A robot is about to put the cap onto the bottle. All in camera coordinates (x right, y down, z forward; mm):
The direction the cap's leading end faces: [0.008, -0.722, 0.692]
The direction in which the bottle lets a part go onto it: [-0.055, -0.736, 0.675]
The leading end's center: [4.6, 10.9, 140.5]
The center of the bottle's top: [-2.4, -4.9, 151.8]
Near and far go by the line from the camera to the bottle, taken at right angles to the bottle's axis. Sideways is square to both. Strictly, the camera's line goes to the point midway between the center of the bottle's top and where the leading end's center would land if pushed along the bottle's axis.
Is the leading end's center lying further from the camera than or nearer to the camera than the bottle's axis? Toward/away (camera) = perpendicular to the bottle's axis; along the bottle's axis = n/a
further

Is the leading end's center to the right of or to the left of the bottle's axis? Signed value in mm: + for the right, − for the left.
6

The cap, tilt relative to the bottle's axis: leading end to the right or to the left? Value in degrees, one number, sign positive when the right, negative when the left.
3

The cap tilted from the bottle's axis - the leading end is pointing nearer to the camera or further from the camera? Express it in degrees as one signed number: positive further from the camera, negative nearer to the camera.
1
